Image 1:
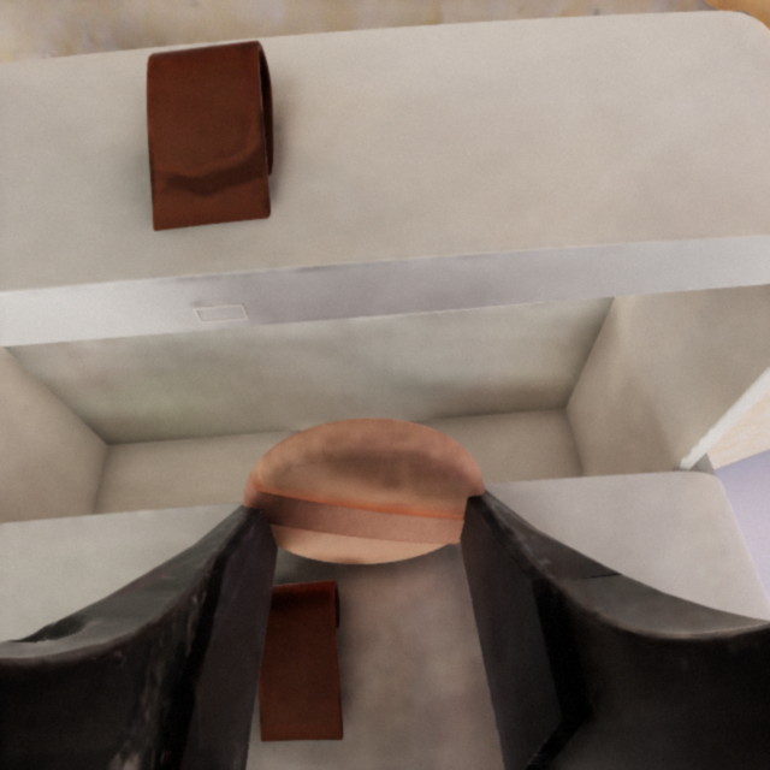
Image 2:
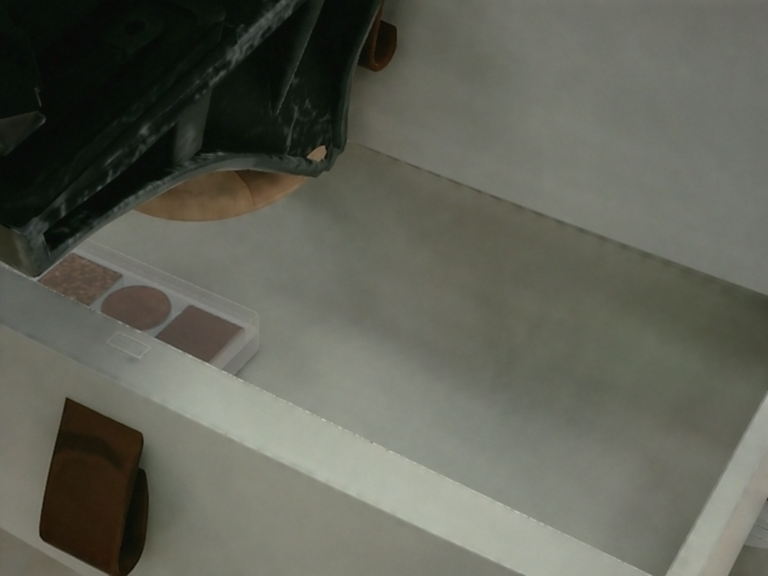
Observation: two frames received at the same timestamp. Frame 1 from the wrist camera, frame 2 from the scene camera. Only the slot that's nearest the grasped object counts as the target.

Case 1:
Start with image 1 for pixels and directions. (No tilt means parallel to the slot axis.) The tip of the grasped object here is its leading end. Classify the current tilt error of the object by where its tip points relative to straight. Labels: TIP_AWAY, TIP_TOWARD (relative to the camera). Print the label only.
TIP_AWAY

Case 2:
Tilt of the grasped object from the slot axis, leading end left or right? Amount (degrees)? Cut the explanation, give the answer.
right, 1.4 deg

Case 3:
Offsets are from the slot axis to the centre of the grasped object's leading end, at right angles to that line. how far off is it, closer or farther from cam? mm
farther, 6.2 mm

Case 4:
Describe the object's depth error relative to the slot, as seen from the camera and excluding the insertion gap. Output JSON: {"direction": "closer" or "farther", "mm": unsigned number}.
{"direction": "farther", "mm": 6.2}
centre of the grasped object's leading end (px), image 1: [366, 484]
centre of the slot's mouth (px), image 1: [278, 432]
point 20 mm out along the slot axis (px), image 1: [274, 510]
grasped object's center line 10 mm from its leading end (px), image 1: [367, 520]
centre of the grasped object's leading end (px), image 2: [209, 137]
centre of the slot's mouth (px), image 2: [261, 229]
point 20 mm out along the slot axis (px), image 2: [260, 157]
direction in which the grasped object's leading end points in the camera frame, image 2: [0.03, 0.66, 0.75]
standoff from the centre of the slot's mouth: 11.8 mm
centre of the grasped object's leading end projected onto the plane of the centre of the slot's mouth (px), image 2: [210, 178]
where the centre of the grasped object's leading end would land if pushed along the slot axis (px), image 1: [364, 442]
